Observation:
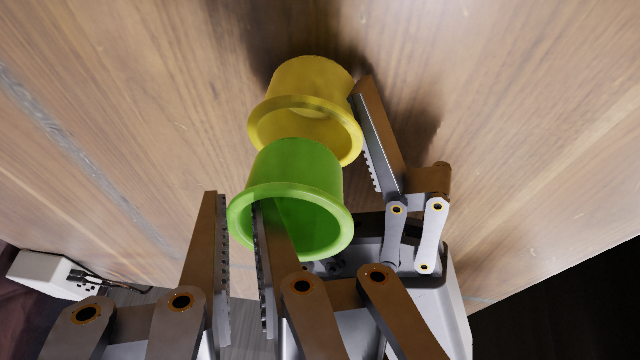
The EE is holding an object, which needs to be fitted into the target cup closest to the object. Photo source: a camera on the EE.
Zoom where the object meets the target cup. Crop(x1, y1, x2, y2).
crop(200, 90, 390, 280)
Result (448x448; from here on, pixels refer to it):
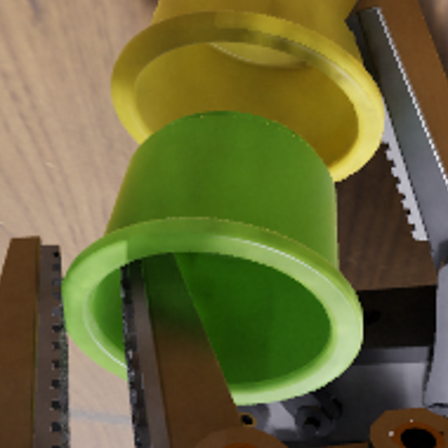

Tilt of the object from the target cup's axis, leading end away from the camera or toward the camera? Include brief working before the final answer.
If it were straight, the object would be seen about 58° from end-on
It's seen about 47° from end-on
Its rear end leans 58 - 47 = 11° toward the camera, so its leading end points away from the camera
Final answer: Away

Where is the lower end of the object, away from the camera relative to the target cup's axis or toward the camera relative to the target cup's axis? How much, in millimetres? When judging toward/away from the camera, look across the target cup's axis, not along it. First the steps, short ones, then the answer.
Leading end at x=232, y=180, target cup at x=244, y=120
Gap along the axis ≈ 14.2 mm
Pushed straight in, it lands at x=243, y=121
Its miss has a component of 1.1 px away from the camera
Scale that way ≈ 2.93 px/mm
Offset = 1.1 / 2.93 = 0.4 mm
Final answer: Away, 0.4 mm
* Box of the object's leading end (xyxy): [138, 109, 327, 241]
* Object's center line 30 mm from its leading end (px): x=213, y=309
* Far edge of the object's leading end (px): x=222, y=239
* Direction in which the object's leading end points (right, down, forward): [0.07, -0.75, 0.66]
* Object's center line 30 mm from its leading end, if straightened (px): x=206, y=325
